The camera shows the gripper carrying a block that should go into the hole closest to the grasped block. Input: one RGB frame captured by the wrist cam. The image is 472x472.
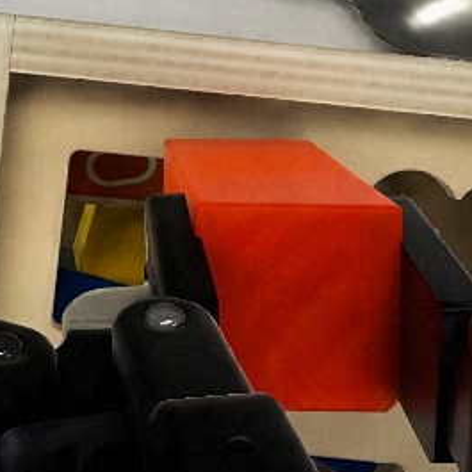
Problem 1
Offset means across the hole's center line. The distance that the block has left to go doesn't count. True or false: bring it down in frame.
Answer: True
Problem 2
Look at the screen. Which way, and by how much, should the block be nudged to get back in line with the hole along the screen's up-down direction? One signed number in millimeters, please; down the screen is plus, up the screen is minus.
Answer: +6.8 mm
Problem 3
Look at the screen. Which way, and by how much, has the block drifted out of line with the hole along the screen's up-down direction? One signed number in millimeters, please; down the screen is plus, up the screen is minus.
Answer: -6.8 mm
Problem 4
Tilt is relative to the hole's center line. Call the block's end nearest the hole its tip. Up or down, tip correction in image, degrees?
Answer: Down 2°
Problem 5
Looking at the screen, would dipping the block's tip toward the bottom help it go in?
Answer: Yes
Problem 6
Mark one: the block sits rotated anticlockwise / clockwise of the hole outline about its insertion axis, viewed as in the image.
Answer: anticlockwise
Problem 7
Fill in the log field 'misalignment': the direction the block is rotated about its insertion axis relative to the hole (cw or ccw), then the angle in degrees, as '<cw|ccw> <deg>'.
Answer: ccw 6
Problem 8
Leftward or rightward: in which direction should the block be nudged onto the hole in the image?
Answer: Leftward
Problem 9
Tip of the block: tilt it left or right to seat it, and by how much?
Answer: Left by 3°
